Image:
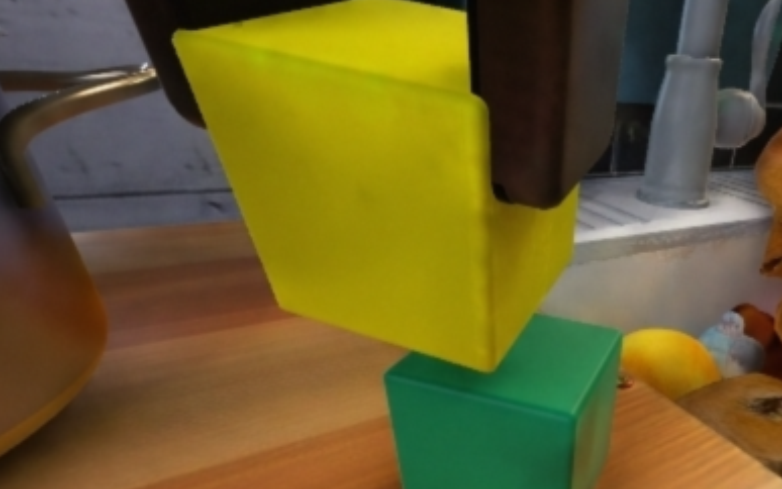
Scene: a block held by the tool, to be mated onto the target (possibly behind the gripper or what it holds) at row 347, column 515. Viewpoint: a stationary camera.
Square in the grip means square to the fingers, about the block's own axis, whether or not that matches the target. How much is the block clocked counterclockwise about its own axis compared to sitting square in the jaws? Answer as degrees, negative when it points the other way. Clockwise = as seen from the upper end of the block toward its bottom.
-1

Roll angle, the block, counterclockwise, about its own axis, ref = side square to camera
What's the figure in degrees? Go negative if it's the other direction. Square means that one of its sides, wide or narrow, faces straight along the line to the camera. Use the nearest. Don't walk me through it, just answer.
-33

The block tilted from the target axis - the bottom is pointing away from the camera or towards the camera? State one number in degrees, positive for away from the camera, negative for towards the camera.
12

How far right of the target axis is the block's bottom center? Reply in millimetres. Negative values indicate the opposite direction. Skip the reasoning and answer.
-10.3

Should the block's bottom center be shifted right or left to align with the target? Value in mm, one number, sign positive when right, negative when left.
10.3
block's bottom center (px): (442, 283)
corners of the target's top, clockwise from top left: (379, 371), (475, 299), (624, 328), (573, 418)
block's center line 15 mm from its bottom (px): (429, 176)
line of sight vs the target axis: 62 deg
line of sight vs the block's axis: 56 deg
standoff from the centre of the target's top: 11.1 mm
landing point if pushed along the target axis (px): (448, 352)
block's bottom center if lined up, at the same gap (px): (515, 280)
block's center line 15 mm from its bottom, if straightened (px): (431, 168)
